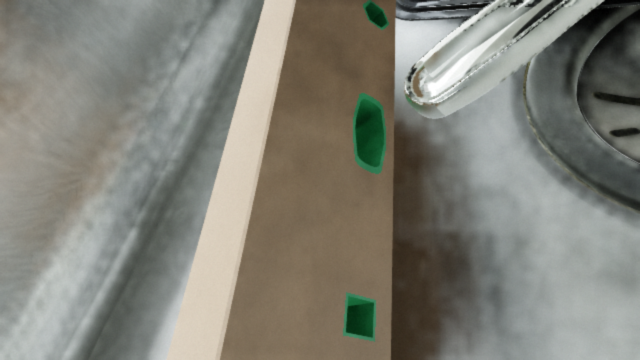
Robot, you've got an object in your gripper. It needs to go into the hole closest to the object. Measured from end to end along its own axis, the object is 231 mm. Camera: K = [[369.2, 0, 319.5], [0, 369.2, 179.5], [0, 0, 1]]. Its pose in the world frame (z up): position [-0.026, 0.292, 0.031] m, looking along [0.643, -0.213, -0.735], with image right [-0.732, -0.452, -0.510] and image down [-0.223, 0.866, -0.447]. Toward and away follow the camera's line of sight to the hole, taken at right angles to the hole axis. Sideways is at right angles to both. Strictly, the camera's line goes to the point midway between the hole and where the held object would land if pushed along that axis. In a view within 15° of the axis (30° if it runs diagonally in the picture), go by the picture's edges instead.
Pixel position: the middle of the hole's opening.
(370, 131)
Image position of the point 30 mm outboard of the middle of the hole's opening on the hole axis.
(459, 72)
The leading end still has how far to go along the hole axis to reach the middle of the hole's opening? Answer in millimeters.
13.0 mm
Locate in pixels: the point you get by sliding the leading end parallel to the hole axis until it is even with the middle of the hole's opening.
(377, 124)
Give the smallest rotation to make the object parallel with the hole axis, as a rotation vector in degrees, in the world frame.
[-10, 6, -13]
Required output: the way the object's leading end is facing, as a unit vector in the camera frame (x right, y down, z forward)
[-0.70, 0.49, 0.53]
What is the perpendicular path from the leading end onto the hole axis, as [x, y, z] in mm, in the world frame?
[-0.6, 3.8, 2.3]
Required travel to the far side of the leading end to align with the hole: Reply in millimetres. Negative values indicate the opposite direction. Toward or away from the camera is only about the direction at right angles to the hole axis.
-4.5
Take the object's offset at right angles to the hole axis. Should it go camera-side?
Yes.
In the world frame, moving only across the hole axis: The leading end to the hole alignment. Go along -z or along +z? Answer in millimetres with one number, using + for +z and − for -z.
2.3
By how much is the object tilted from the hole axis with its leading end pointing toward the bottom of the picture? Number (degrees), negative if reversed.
2
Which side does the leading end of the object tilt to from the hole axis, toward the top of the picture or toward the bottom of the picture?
Down
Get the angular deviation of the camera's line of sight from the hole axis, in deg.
51 degrees
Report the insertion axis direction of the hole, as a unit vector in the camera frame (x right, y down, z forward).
[-0.56, 0.34, 0.76]
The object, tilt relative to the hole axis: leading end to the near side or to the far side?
Near side
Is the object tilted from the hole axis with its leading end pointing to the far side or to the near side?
Near side
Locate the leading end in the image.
(410, 102)
